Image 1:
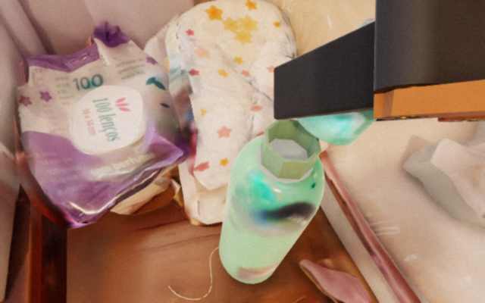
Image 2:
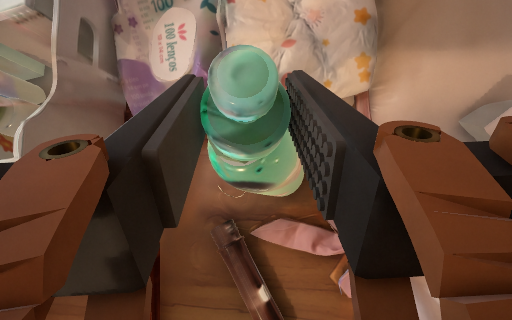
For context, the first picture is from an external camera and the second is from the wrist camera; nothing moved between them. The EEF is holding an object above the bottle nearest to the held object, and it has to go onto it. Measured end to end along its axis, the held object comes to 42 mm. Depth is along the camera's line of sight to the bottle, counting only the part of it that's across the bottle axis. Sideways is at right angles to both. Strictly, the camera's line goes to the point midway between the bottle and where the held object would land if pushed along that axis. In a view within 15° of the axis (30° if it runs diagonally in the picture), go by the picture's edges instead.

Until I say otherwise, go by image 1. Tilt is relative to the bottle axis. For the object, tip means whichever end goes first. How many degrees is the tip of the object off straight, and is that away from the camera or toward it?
9°, toward the camera
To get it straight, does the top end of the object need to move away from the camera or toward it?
Toward
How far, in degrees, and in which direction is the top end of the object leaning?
11° to the right
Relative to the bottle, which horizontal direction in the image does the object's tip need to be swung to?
Right
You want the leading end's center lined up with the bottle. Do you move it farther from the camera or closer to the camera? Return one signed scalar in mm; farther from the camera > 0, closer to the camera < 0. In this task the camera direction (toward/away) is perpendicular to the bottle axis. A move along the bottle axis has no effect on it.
-6
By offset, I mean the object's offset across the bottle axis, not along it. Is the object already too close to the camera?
No
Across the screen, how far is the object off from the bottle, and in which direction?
9 mm to the right
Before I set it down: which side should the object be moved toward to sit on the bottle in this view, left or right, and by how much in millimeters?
Left, 9 millimeters
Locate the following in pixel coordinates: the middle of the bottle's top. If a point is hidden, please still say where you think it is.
(292, 139)
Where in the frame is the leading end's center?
(324, 116)
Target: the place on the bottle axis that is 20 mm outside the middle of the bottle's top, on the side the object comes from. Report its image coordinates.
(304, 109)
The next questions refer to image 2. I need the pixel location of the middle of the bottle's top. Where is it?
(233, 131)
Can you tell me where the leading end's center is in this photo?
(246, 122)
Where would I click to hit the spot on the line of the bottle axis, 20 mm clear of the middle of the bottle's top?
(217, 118)
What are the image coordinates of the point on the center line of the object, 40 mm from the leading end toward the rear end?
(243, 77)
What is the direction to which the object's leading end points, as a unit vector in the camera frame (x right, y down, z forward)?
[-0.01, 0.16, 0.99]
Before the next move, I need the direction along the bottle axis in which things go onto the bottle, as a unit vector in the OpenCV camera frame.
[0.23, 0.16, 0.96]
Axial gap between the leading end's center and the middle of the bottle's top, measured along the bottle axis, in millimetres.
15 mm
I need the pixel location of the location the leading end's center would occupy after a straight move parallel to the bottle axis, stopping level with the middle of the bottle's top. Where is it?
(254, 131)
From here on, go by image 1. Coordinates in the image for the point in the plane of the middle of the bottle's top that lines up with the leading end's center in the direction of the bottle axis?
(314, 137)
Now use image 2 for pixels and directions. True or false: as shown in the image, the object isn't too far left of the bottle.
True
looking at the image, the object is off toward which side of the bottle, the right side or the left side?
the right side
